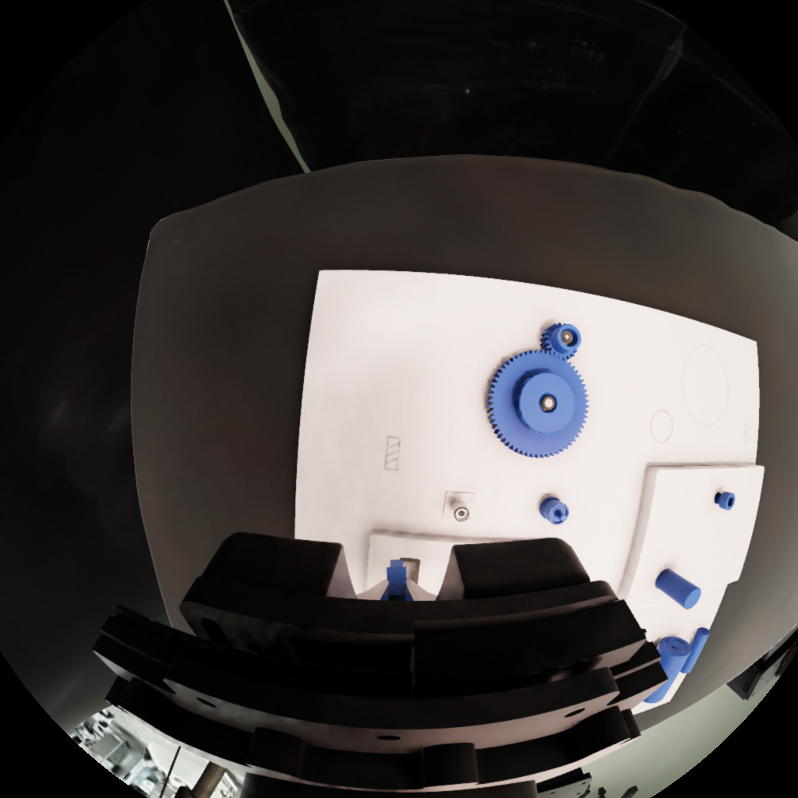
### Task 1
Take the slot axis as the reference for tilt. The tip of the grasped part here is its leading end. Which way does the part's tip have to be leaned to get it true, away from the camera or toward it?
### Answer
Away

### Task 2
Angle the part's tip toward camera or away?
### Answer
away

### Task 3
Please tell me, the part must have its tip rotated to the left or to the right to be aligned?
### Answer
To the right.

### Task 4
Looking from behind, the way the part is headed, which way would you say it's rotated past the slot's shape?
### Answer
Counterclockwise.

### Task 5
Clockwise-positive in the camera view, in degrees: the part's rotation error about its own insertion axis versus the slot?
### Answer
-7°

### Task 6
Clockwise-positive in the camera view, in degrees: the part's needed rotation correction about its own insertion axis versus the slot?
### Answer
7°

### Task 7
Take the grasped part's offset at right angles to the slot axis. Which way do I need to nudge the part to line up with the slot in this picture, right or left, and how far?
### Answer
Right, 6 mm

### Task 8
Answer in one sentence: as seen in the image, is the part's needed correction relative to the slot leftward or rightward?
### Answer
Its needed correction is rightward.

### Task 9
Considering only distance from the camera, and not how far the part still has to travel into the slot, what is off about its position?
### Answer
It is too close to the camera

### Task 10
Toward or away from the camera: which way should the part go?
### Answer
Away from the camera
